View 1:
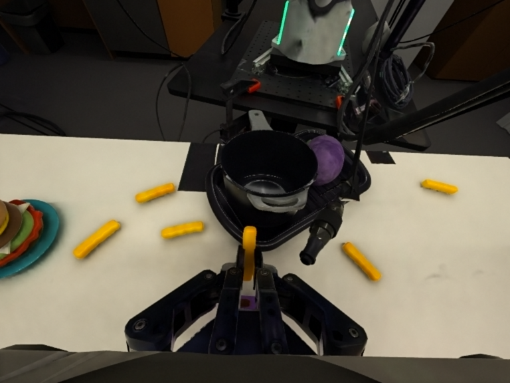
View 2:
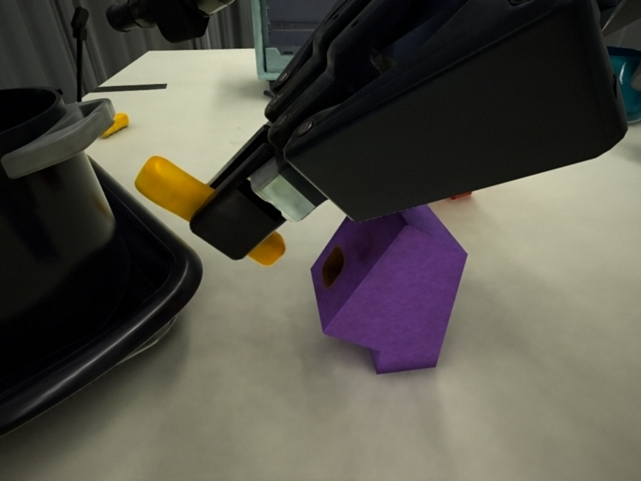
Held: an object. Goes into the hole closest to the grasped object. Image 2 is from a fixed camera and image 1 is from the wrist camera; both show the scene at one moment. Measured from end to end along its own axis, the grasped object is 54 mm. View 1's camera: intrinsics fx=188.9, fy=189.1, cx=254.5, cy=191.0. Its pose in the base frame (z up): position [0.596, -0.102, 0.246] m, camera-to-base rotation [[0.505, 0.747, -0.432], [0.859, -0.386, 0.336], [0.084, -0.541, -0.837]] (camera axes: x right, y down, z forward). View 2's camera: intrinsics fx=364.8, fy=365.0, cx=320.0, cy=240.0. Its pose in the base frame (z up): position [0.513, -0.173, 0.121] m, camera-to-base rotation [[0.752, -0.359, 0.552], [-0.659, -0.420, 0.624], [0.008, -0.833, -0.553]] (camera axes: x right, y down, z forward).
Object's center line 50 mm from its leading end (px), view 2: [153, 176]
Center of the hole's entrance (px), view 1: [242, 302]
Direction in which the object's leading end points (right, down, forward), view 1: [-0.08, 0.98, 0.16]
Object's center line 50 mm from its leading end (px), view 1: [250, 231]
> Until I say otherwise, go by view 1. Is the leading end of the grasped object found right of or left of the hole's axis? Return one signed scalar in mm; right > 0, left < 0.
1.9
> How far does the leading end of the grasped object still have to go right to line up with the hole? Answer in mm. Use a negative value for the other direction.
-1.9
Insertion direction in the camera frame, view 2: [0.85, 0.36, 0.38]
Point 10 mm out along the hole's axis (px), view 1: [243, 292]
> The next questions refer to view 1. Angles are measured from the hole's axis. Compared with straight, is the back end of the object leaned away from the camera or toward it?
Toward the camera
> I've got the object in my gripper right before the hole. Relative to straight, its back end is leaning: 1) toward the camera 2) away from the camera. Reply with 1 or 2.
1
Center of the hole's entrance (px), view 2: [332, 266]
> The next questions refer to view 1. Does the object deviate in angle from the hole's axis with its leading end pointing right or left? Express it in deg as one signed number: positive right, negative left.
0
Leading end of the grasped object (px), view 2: [279, 254]
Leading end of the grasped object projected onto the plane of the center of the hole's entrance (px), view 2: [325, 271]
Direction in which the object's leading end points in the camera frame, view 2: [0.73, 0.50, 0.47]
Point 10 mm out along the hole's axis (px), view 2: [310, 257]
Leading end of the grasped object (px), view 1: [246, 278]
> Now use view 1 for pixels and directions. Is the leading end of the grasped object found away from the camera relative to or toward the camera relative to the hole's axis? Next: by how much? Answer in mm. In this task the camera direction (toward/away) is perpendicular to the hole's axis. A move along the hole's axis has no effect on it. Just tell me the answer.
Away, 4.7 mm
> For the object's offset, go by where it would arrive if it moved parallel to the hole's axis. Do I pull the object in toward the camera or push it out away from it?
Pull it in toward the camera, 4.7 mm.
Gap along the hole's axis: 20.7 mm
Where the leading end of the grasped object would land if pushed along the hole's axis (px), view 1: [244, 300]
